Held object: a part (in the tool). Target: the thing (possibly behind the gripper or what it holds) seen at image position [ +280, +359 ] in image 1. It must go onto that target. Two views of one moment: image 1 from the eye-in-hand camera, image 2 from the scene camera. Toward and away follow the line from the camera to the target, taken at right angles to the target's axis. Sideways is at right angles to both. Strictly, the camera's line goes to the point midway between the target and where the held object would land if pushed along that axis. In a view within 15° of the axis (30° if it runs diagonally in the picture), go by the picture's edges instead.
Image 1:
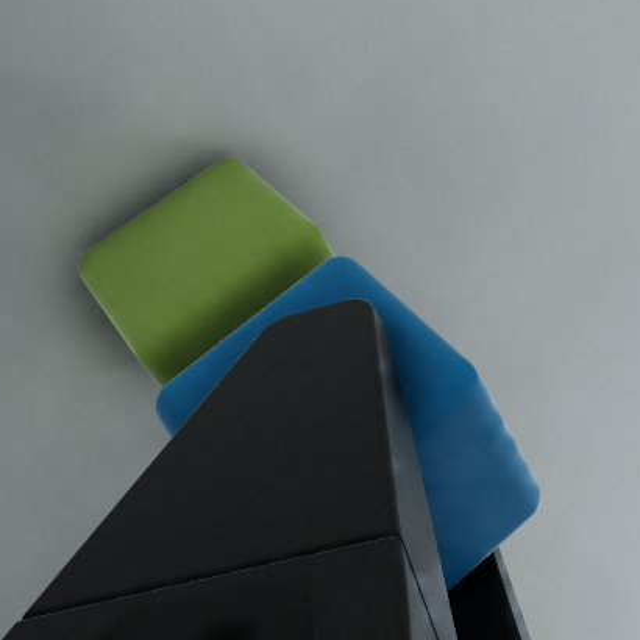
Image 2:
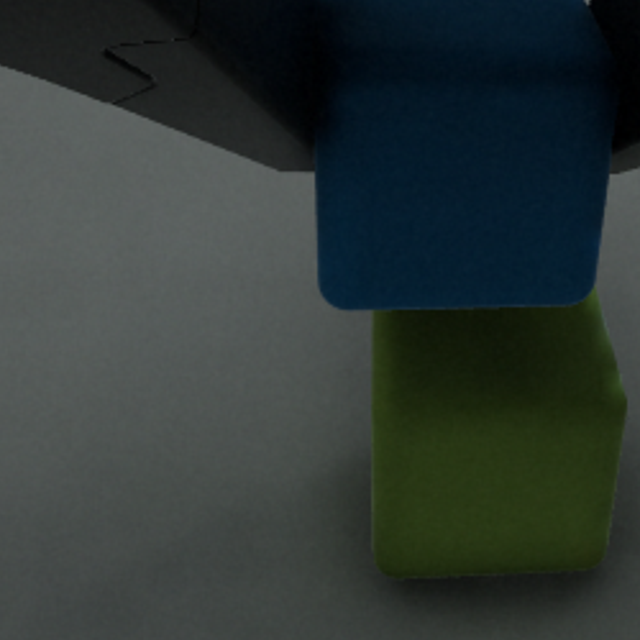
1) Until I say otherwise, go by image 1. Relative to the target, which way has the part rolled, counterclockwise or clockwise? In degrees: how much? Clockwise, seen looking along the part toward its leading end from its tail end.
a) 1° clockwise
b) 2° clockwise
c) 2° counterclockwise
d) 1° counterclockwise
c
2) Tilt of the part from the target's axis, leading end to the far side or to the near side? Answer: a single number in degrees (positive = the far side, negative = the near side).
-1
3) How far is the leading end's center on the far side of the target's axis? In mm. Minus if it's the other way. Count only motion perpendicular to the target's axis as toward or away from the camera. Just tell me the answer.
-5
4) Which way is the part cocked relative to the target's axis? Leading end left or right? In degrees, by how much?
0°
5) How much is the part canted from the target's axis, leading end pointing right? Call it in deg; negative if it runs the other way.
0
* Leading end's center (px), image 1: (295, 385)
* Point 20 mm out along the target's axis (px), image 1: (360, 448)
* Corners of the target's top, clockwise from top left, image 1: (142, 358), (318, 229), (394, 360), (244, 478)
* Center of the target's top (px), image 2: (494, 326)
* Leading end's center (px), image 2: (449, 246)
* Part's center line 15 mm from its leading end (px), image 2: (455, 115)
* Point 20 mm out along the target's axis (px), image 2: (504, 166)
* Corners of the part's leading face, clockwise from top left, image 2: (323, 186), (551, 184), (593, 314), (322, 321)
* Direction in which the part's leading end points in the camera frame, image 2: [-0.09, 0.84, 0.53]
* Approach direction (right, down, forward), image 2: [-0.08, 0.85, 0.53]
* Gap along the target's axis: 11 mm
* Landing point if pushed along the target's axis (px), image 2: (446, 332)
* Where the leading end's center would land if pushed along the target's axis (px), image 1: (253, 337)
